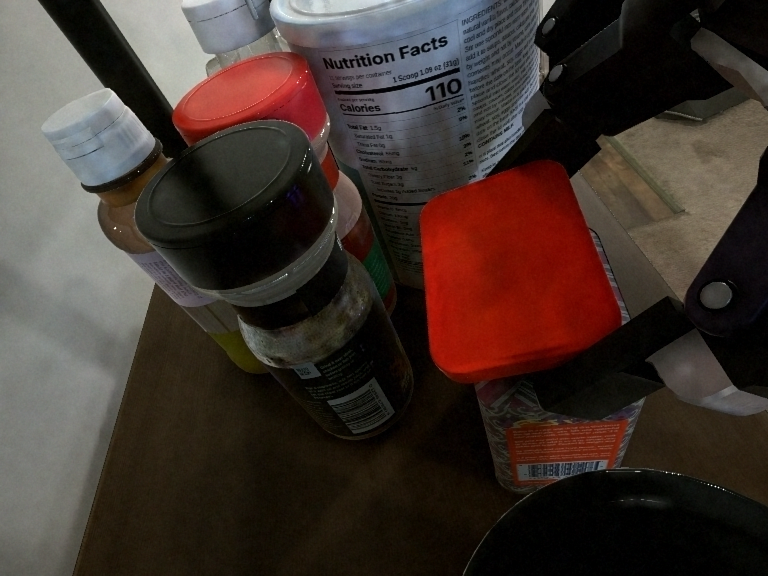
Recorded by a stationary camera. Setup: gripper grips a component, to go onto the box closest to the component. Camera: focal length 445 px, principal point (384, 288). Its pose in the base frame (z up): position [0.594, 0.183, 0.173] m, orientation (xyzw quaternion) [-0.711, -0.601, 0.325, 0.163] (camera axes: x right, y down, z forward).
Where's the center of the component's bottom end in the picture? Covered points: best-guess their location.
(507, 269)
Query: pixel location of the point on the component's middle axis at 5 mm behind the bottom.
(502, 259)
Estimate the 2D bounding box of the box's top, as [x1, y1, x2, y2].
[457, 220, 665, 413]
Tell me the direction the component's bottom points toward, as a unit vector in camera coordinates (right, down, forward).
[0.43, 0.54, 0.73]
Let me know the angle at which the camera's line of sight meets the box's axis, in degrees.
36
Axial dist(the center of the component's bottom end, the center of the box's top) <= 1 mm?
no
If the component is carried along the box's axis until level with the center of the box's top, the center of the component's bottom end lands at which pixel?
(510, 305)
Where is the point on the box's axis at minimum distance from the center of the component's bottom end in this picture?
(541, 268)
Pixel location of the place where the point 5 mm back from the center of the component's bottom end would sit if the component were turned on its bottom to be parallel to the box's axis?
(506, 257)
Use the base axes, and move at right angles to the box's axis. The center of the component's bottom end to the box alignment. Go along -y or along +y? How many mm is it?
8.6 mm +y
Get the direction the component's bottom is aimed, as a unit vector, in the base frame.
[-0.05, 0.18, -0.98]
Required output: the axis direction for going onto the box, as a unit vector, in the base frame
[0.00, 0.00, -1.00]
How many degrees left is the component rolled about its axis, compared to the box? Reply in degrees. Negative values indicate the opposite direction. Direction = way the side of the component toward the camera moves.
0
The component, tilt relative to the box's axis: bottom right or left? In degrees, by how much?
9° right
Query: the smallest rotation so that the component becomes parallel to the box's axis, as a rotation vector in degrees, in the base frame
[-10, -3, 0]
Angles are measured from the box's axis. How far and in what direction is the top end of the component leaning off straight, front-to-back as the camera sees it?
5° toward the camera
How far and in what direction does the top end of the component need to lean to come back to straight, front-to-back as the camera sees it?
5° away from the camera
